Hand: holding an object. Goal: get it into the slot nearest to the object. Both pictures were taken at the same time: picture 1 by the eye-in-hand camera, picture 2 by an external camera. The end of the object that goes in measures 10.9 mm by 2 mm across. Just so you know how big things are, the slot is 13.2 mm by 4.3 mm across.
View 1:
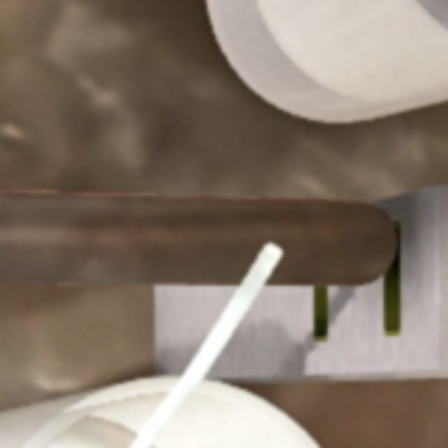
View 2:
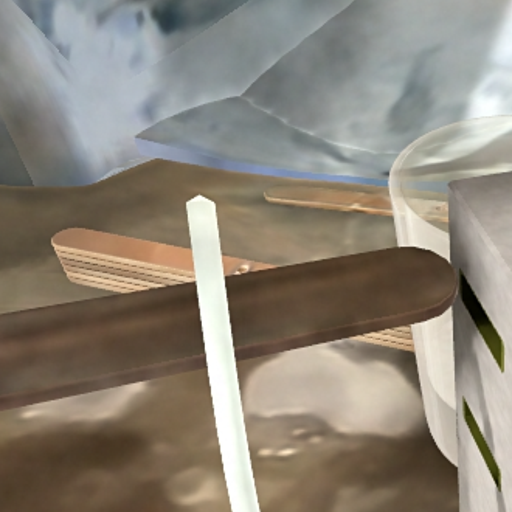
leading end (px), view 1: (394, 243)
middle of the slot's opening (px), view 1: (391, 279)
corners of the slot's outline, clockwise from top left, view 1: (384, 229), (399, 226), (400, 329), (384, 330)
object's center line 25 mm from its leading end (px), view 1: (214, 239)
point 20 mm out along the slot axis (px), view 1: (249, 275)
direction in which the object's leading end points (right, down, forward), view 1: [0.93, 0.00, 0.36]
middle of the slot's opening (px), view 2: (480, 318)
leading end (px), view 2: (455, 274)
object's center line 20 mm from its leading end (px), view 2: (271, 309)
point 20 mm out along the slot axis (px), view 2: (300, 360)
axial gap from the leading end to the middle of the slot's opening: 1 mm
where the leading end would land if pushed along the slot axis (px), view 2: (467, 272)
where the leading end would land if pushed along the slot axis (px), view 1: (404, 243)

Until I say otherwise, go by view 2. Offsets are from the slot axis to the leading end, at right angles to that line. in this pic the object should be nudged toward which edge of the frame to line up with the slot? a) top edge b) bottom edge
b

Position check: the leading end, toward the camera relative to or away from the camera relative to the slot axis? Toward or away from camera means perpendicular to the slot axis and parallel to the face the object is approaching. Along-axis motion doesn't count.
away

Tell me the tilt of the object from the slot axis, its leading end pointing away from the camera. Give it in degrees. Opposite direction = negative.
2

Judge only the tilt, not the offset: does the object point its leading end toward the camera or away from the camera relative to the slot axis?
away

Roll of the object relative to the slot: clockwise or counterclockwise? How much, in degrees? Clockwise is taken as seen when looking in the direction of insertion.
7° clockwise
